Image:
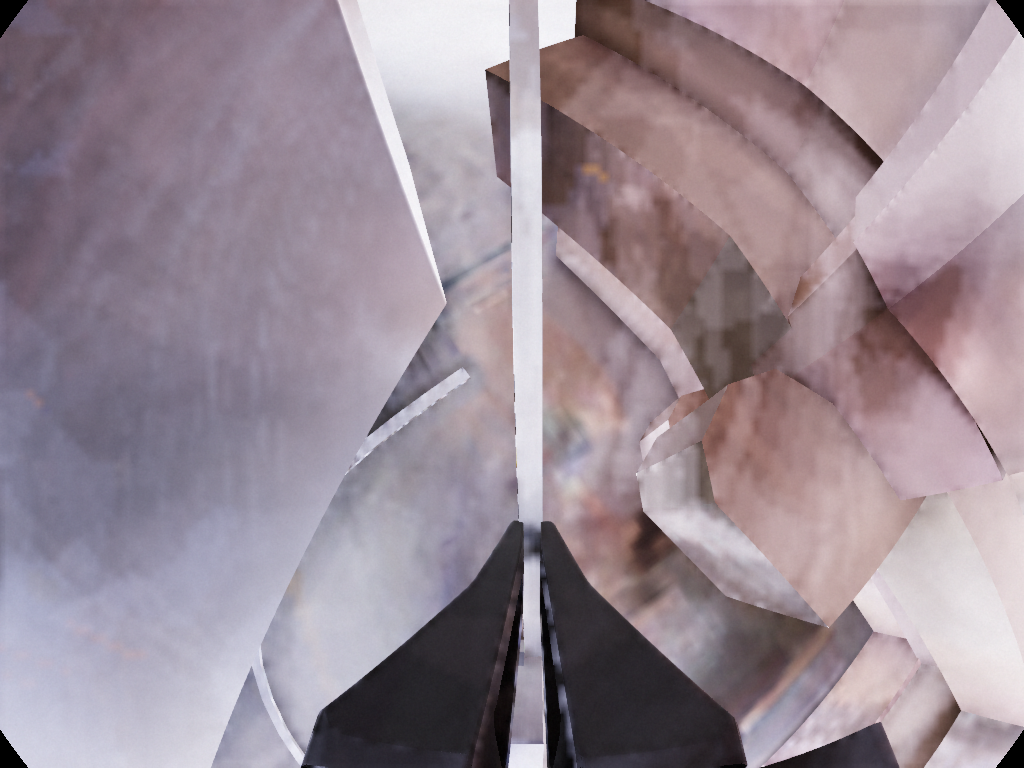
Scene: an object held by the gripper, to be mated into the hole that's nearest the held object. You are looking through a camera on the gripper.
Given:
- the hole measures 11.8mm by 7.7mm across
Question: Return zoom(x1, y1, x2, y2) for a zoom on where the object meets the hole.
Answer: zoom(460, 550, 600, 690)
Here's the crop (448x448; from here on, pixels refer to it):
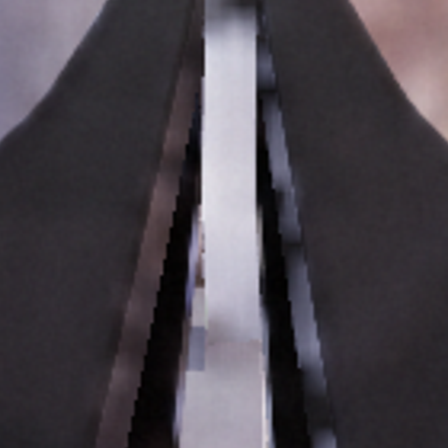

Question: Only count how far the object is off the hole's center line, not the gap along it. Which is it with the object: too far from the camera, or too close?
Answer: Too close to the camera, 0.9 mm.

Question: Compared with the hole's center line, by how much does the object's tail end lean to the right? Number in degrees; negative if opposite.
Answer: -1

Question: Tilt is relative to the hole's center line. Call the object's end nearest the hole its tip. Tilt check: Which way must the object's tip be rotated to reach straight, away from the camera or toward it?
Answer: The tip must be rotated 13° toward the camera.

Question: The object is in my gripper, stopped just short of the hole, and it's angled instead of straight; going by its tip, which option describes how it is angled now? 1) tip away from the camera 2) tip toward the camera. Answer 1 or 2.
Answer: 1
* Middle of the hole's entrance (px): (150, 346)
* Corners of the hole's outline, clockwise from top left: (99, 323), (205, 325), (203, 370), (92, 368)
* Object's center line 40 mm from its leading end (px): (237, 91)
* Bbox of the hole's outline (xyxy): [92, 323, 205, 370]
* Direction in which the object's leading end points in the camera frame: [0.03, 0.94, 0.34]
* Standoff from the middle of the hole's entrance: 2.6 mm
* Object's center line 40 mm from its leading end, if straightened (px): (238, 31)
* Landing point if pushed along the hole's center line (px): (234, 351)
